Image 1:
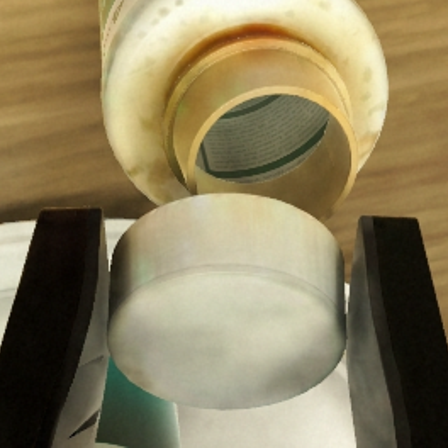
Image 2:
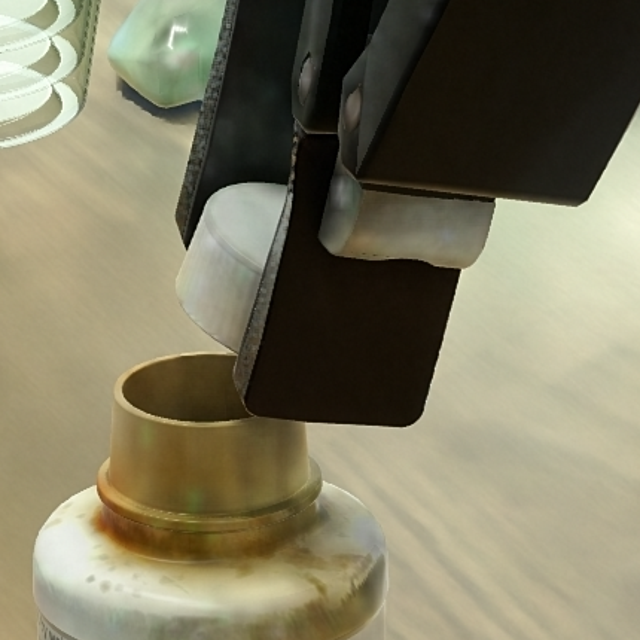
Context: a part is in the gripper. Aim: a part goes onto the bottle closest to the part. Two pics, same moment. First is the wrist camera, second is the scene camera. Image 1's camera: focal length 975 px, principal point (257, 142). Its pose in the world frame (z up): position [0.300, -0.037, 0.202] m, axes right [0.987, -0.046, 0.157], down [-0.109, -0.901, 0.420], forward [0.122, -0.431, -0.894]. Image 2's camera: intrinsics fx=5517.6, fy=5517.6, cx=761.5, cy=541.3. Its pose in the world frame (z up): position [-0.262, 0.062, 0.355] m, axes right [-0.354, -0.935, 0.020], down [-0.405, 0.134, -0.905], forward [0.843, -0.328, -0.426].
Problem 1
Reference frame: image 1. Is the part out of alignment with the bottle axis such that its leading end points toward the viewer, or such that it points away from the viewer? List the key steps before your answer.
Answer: Leading end at (227, 269)
10 mm back along its center line: (227, 338)
If it were straight, that would be at (239, 318)
The difference has a component of 18.6 px away from the viewer
At about 7.32 px/mm, that's 18.6 / 7.32 = 2.5 mm
Its back end leans asin(2.5 / 10) = 14° that way, so its leading end points toward the viewer
Final answer: toward

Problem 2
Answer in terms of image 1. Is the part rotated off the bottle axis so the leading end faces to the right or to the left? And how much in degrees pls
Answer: right, 12°

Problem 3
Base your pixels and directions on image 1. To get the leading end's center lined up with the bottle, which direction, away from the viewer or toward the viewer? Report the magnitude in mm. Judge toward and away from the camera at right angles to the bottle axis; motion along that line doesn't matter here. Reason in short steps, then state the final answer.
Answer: Image 1: leading end at (227, 269), bottle at (274, 167)
Image 2: leading end at (287, 324), bottle at (207, 387)
Let g be the gap along the axis, d the offset away from image 1's camera, and s the offset to the right in image 1
s ≈ -9.1 mm
In image 1 it looks 9.4 mm out along the axis: 0.48 g + 0.88 d + 0.07 s = 9.4
In image 2 it looks 7.1 mm out along the axis: 0.92 g + 0.18 d + 0.36 s = 7.1
Solving: g = 10.1 mm, d = 5.9 mm
Final answer: toward, 5.9 mm

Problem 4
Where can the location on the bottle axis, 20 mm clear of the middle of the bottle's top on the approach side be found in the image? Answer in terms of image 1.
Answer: (305, 249)

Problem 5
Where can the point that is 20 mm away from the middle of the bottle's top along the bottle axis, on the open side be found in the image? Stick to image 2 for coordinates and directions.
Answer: (203, 229)

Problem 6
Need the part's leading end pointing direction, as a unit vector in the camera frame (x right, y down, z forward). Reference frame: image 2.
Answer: [-0.34, 0.83, 0.43]

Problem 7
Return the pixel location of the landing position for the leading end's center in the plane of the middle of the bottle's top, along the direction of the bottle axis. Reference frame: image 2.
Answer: (289, 403)

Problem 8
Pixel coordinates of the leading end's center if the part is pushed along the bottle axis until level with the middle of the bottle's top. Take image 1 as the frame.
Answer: (217, 227)
